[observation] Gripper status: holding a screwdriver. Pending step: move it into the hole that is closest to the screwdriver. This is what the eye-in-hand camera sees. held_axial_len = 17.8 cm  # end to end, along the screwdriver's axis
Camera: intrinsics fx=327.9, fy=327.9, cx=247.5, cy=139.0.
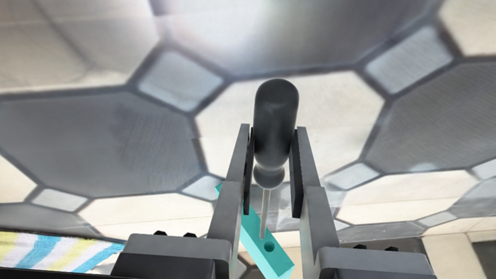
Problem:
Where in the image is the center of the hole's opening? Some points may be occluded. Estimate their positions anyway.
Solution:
(269, 246)
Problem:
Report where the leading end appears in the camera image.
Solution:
(261, 239)
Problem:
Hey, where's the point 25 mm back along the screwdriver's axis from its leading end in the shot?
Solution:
(262, 228)
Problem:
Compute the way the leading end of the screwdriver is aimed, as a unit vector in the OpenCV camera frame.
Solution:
[0.00, 0.57, 0.82]
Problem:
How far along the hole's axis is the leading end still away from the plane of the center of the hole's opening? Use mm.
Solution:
Unclear at this size: probably 0 to 29 mm. A closer look would help.
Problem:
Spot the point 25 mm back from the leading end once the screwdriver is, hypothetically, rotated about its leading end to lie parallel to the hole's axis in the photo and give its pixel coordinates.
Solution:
(262, 228)
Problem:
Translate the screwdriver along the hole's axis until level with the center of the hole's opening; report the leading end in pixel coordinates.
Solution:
(261, 243)
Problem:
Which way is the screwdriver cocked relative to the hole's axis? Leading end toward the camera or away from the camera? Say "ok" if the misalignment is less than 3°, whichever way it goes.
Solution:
ok
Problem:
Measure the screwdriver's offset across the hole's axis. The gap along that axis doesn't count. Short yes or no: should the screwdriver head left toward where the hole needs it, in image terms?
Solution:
No
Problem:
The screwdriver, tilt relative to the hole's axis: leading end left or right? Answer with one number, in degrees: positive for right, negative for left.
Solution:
-1
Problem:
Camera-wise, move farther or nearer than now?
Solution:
Nearer
